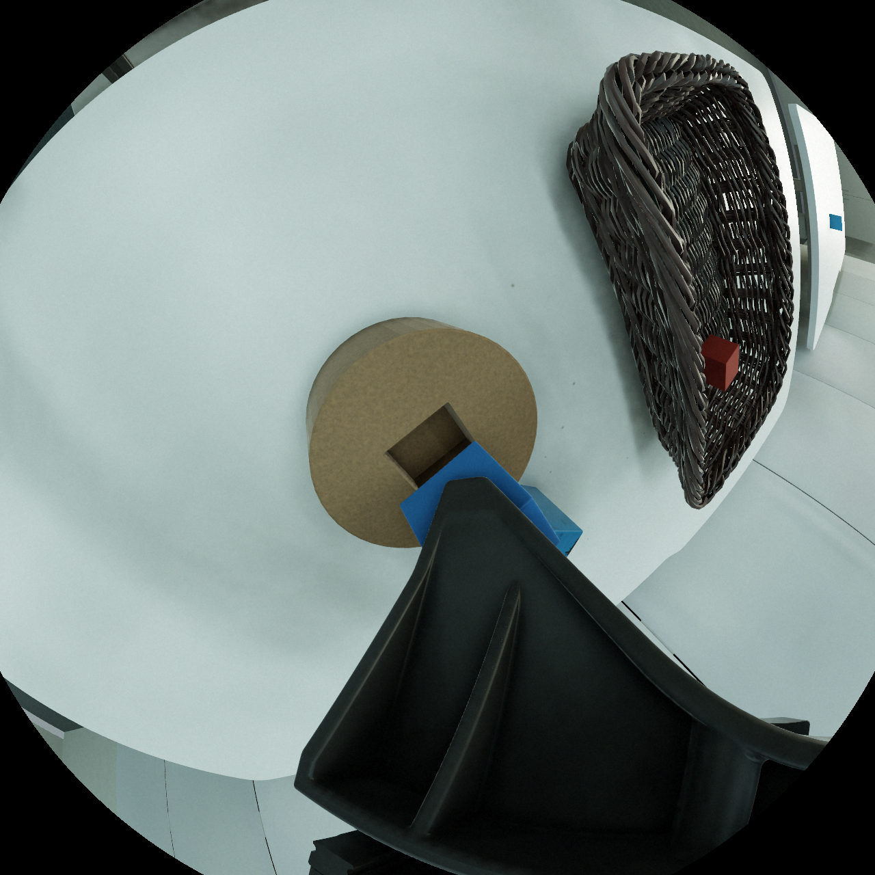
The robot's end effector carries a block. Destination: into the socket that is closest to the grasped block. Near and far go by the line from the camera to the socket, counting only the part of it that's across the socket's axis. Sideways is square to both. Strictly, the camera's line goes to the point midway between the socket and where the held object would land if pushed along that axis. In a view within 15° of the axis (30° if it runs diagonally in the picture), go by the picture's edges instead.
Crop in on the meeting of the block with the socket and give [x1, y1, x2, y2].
[290, 310, 570, 590]
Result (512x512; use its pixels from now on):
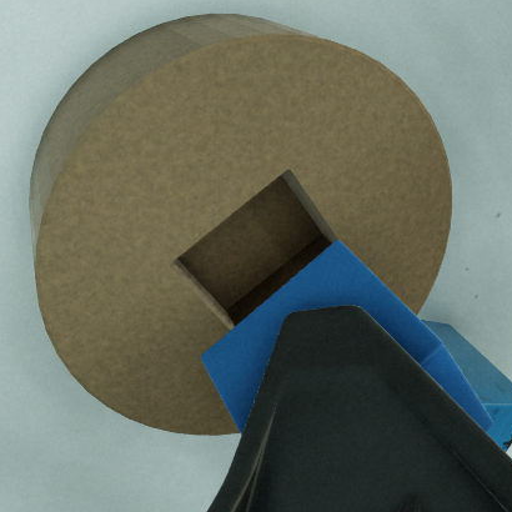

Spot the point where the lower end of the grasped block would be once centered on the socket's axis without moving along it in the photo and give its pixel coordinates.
[323, 334]

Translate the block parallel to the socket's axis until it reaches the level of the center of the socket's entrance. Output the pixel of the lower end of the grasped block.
[256, 270]

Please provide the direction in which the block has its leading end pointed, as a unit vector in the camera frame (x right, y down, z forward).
[-0.41, -0.47, 0.78]

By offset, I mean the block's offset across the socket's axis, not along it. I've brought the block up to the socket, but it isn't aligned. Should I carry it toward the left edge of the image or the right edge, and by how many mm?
The right edge, 2.6 mm

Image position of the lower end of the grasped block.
[309, 340]

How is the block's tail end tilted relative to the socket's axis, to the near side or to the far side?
Far side

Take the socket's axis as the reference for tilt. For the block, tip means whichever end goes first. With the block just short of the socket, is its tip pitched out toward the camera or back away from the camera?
Out toward the camera

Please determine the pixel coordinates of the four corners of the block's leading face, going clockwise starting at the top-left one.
[197, 355], [337, 236], [403, 326], [286, 424]

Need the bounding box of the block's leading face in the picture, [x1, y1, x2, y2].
[197, 236, 403, 424]

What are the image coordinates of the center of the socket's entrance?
[268, 265]

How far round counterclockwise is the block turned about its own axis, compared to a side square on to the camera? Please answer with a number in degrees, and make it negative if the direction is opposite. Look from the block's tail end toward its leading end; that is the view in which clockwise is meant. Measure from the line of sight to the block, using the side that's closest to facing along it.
5

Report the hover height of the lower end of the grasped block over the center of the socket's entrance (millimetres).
26.5

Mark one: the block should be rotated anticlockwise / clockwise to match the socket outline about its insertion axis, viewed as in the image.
clockwise

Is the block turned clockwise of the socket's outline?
No.

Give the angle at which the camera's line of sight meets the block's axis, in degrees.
49
